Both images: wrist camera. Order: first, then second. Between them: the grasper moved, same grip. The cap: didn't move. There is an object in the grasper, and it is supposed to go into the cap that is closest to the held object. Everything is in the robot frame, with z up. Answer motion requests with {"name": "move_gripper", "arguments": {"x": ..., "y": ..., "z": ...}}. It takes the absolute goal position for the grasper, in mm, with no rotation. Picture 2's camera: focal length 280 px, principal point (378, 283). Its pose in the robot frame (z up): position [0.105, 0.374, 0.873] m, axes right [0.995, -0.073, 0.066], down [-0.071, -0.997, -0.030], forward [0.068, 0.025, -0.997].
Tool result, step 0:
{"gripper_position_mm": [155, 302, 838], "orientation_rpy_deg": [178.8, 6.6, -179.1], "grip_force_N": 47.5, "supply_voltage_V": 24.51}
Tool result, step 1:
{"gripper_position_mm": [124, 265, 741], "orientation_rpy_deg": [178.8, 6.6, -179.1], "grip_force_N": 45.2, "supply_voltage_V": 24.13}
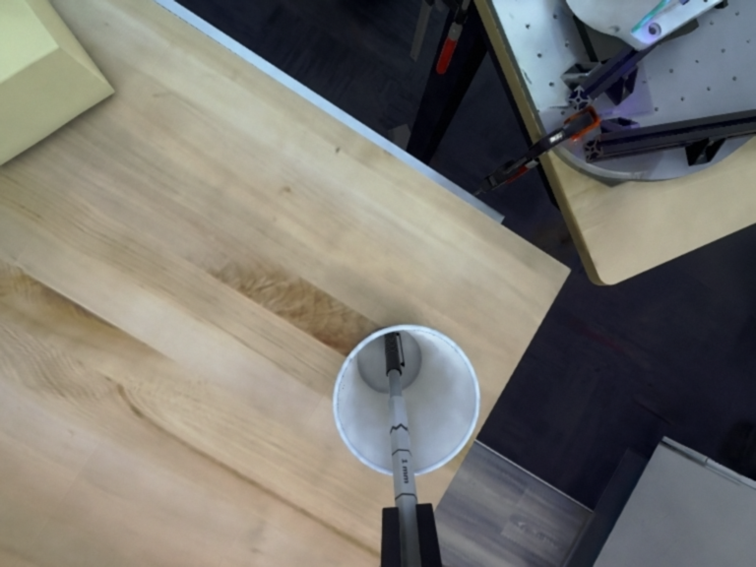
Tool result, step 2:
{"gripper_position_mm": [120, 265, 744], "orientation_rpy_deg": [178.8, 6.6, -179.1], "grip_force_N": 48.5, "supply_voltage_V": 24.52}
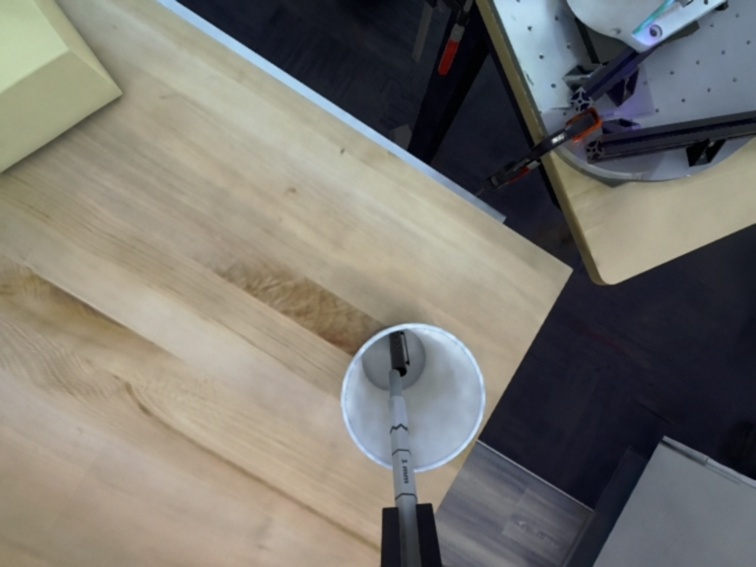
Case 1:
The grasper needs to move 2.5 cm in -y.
{"name": "move_gripper", "arguments": {"x": 120, "y": 240, "z": 744}}

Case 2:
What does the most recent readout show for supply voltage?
24.52 V
